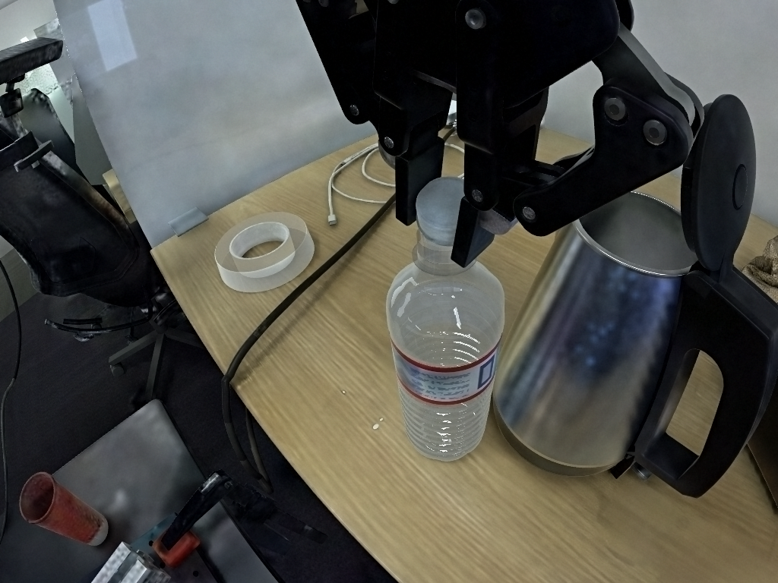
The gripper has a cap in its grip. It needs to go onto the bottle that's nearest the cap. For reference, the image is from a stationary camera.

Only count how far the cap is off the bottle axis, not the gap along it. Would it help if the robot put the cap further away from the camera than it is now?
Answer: Yes
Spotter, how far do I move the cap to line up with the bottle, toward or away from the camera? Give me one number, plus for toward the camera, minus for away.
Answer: -2 mm
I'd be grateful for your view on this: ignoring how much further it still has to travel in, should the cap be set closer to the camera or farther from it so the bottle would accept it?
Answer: farther
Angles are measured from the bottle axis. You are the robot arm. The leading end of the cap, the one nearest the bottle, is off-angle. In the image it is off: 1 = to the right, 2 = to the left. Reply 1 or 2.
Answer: 1
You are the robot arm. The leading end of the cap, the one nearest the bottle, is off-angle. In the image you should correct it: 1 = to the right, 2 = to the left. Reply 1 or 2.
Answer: 2
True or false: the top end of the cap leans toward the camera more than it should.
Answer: True
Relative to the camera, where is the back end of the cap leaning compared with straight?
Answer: Toward the camera
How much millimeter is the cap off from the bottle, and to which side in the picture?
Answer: 3 mm to the right
